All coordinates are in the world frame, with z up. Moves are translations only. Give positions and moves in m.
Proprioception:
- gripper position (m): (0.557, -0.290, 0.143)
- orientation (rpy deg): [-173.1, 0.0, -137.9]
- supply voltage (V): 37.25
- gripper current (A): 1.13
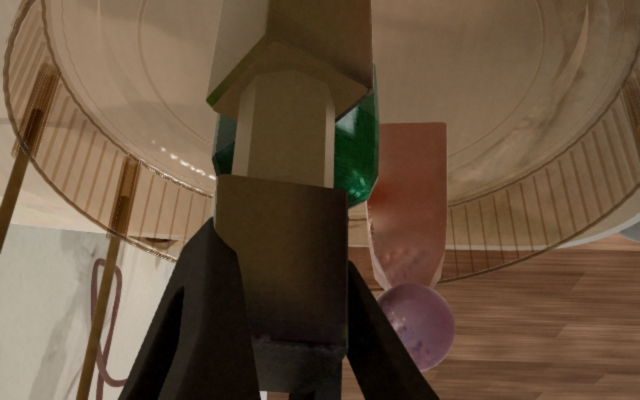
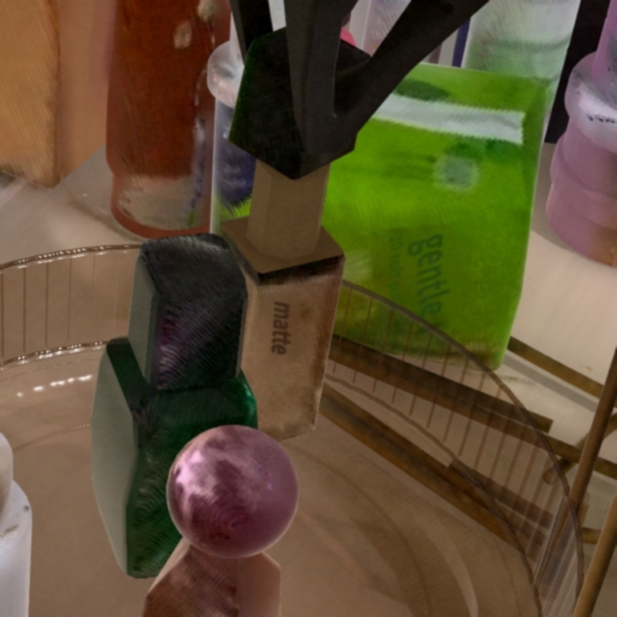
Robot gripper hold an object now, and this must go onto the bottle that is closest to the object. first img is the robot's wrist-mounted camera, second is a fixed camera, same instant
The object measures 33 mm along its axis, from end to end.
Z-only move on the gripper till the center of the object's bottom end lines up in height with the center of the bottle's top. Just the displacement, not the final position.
(0.000, 0.000, -0.005)
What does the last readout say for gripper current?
1.13 A
